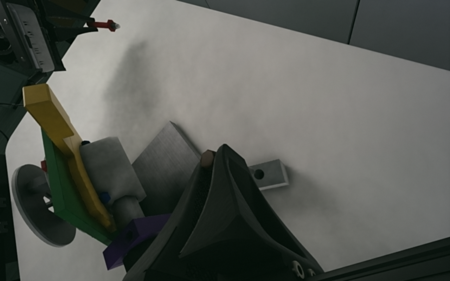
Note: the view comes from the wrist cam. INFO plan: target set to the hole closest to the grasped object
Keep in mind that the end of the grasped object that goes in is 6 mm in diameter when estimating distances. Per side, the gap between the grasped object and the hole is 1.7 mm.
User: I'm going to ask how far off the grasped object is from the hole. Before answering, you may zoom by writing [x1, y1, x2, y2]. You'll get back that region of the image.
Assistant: [200, 110, 300, 210]
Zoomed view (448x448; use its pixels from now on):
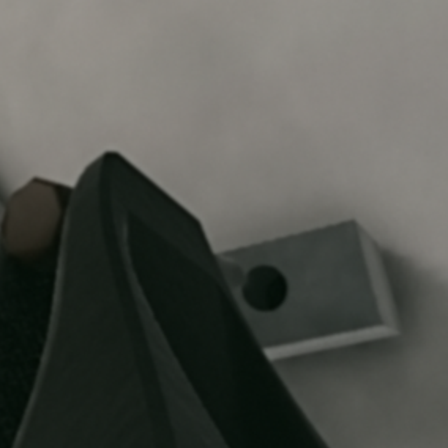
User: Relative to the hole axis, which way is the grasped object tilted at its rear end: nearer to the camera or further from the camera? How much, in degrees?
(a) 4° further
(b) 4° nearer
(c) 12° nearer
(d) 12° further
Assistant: d
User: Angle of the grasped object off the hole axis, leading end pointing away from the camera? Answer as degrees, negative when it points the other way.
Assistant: -12
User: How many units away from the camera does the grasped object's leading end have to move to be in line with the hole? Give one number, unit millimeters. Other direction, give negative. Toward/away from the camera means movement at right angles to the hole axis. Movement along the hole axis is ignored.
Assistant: -2
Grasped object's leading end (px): (242,279)
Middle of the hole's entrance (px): (264,288)
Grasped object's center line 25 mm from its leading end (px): (171,259)
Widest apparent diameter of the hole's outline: 47 px
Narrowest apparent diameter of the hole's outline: 45 px
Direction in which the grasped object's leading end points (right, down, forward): [0.61, 0.27, 0.75]
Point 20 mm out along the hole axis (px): (235,277)
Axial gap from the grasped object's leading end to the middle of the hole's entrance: 10 mm
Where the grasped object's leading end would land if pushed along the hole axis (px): (257,284)
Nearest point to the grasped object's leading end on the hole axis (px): (250,283)
